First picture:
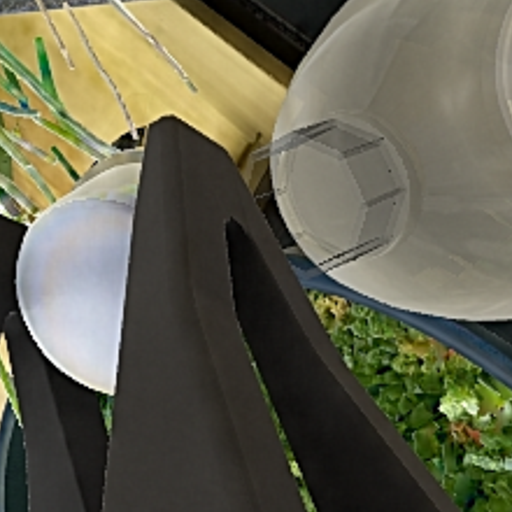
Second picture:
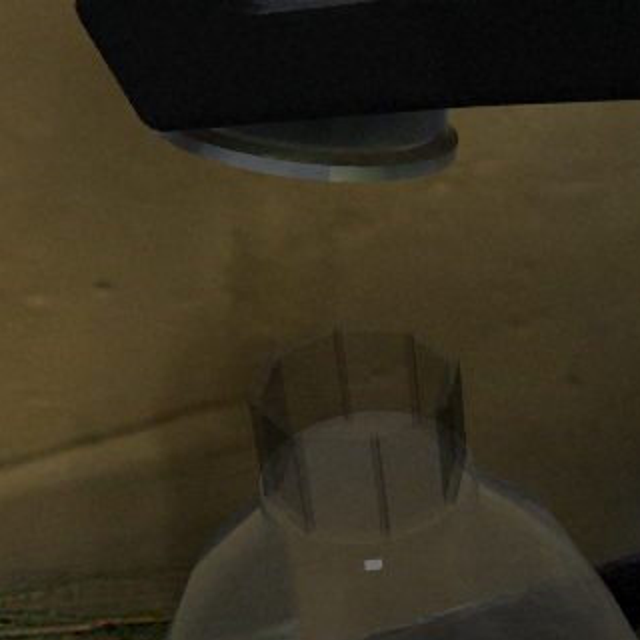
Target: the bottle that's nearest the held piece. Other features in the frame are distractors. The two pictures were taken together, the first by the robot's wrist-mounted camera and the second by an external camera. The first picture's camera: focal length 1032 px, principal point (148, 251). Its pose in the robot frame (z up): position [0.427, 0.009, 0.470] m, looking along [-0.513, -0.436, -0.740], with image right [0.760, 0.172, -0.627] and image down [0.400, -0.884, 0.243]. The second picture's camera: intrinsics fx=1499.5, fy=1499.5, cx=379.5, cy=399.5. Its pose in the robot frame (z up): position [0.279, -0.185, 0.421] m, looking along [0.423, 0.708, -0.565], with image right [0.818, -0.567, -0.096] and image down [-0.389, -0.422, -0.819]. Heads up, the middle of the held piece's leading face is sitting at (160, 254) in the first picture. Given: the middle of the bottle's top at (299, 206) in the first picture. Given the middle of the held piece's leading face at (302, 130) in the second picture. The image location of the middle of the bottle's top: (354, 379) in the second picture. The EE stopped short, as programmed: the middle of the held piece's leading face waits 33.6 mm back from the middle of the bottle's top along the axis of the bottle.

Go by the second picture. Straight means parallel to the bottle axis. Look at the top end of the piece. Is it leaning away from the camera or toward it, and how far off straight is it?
Away from the camera, 8 degrees
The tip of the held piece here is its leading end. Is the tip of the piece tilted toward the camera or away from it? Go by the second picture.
toward
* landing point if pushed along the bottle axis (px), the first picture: (281, 206)
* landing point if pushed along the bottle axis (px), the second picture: (338, 394)
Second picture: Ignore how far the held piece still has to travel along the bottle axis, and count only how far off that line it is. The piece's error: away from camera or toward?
Toward the camera.
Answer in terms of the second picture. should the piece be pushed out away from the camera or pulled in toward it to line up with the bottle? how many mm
pushed out away from the camera, 2.7 mm
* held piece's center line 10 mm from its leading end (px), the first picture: (133, 279)
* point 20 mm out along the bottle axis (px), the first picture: (232, 233)
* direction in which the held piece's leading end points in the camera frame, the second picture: [-0.13, 0.89, 0.43]
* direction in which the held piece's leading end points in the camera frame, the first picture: [0.40, -0.34, 0.85]
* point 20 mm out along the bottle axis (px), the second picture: (335, 231)
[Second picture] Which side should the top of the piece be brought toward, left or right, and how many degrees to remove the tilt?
Left, 14°
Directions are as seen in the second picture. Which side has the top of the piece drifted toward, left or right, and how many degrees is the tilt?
Right, 14°
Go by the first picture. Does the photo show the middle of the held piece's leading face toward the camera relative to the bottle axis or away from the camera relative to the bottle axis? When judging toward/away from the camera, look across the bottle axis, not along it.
away
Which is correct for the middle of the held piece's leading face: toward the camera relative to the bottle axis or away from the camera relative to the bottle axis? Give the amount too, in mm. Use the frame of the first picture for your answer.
away, 3.2 mm
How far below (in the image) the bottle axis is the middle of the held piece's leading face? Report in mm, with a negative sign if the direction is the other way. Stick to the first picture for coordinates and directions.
-1.1
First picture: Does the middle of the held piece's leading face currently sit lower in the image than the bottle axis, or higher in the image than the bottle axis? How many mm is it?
higher, 1.1 mm
